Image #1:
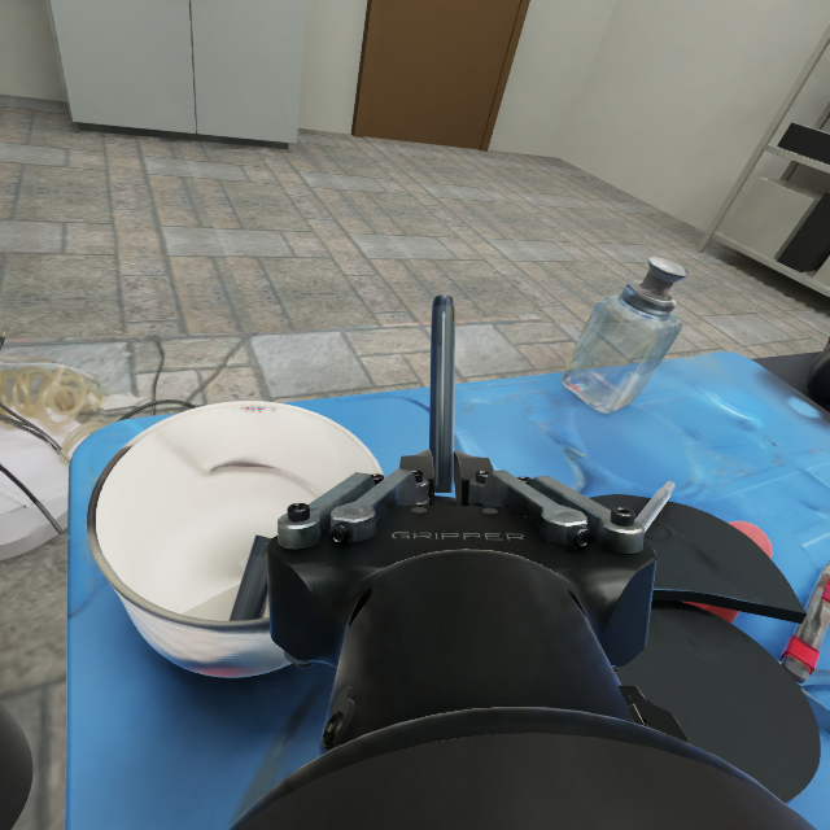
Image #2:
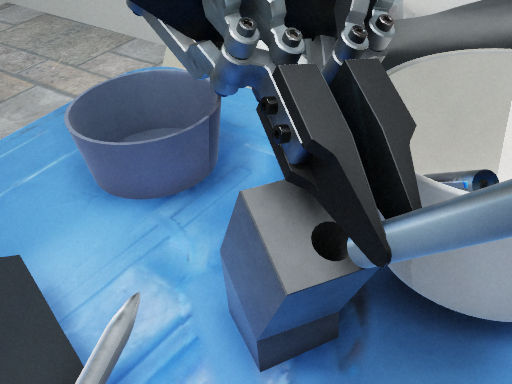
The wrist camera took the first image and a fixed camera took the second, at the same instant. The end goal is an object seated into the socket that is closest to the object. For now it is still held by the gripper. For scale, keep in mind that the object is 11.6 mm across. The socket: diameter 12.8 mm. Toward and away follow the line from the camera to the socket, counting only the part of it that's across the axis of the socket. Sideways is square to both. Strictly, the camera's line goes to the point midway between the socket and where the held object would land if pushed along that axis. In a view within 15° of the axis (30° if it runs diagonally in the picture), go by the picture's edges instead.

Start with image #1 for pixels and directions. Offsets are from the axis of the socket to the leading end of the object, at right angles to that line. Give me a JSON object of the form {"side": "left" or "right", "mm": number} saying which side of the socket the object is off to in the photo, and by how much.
{"side": "left", "mm": 7.2}
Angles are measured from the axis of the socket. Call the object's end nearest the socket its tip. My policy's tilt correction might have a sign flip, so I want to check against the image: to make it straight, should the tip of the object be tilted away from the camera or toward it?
The tip should be tilted away from the camera.
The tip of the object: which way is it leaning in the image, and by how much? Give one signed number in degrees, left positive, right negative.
-8°
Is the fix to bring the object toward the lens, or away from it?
Toward the lens, 5.1 mm.
